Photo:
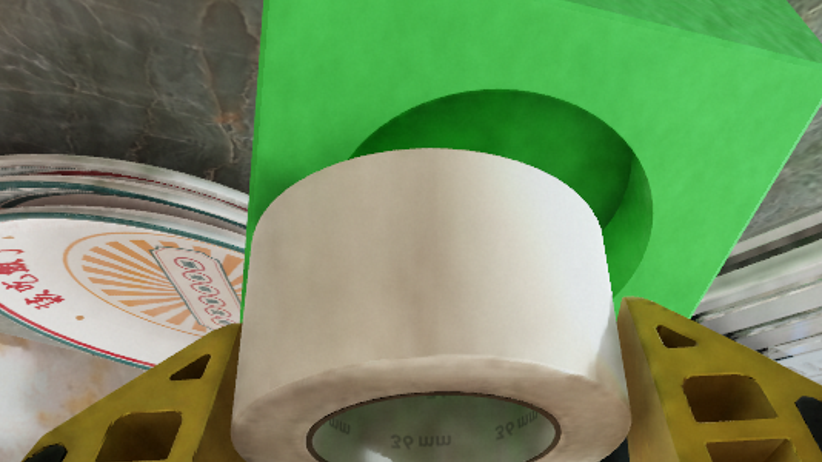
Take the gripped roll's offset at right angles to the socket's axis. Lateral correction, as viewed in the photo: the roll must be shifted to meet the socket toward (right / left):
Right
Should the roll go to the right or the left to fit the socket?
It should go to the right.
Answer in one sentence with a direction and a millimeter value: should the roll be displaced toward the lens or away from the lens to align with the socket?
It should be displaced 3.7 mm away from the lens.
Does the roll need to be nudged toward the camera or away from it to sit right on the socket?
Away from it
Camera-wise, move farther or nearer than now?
Farther
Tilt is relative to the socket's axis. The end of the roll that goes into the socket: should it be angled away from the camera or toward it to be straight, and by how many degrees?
Away from the camera, 16°
